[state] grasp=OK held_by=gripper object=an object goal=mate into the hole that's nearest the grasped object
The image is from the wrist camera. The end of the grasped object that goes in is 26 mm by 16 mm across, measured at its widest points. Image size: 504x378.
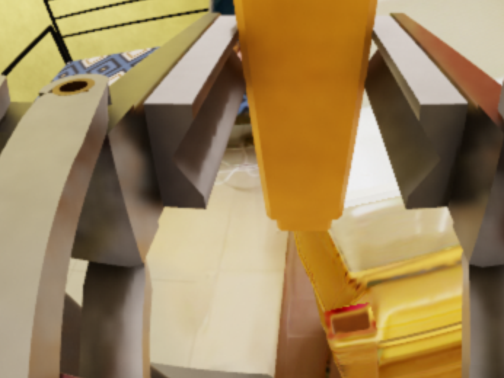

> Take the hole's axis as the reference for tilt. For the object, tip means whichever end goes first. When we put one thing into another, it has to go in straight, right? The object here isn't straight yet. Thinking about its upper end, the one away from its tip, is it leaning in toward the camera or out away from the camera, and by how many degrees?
In toward the camera, 14.9 degrees.

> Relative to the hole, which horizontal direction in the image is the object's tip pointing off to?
Left

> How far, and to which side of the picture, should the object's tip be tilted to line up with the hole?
6.8° to the right

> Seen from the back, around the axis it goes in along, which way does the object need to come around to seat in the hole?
Counterclockwise

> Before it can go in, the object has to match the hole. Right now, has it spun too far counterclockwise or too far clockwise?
clockwise

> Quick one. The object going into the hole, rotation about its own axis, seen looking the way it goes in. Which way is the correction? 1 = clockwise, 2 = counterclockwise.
2

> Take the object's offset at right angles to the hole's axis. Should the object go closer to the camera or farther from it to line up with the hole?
Closer

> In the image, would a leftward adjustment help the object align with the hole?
No

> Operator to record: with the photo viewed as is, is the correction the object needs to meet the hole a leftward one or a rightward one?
Rightward

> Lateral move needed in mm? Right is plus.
13 mm
